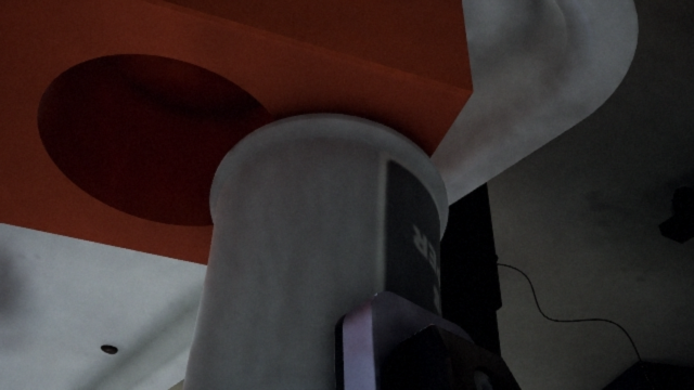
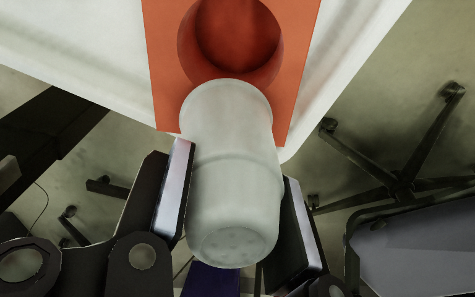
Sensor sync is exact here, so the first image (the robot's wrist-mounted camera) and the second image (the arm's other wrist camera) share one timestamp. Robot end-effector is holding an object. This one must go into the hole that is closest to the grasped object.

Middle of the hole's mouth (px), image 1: [166, 152]
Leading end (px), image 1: [329, 208]
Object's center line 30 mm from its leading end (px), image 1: [319, 331]
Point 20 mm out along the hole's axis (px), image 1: [142, 236]
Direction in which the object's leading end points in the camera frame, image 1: [0.03, -0.66, 0.75]
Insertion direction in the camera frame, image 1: [0.04, -0.77, 0.63]
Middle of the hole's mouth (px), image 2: [229, 52]
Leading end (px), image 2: [226, 121]
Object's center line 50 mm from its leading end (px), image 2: [230, 192]
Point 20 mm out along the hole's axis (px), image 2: [223, 68]
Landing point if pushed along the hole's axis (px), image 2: [227, 116]
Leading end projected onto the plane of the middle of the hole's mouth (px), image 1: [330, 188]
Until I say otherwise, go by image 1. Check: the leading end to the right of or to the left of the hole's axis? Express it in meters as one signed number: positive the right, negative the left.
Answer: 0.0331
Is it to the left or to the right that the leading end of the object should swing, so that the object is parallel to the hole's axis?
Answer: Left
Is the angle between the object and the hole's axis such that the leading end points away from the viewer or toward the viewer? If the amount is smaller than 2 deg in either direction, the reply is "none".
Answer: Away
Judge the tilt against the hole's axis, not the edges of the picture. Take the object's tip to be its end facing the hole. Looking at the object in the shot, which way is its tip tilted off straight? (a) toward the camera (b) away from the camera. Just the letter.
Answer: b
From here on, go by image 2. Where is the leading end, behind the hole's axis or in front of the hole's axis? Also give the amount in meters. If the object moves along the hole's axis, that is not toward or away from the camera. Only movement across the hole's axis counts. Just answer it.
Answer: Behind, 0.0322 m
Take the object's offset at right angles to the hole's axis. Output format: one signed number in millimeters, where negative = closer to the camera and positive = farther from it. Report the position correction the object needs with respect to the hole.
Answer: -32.2
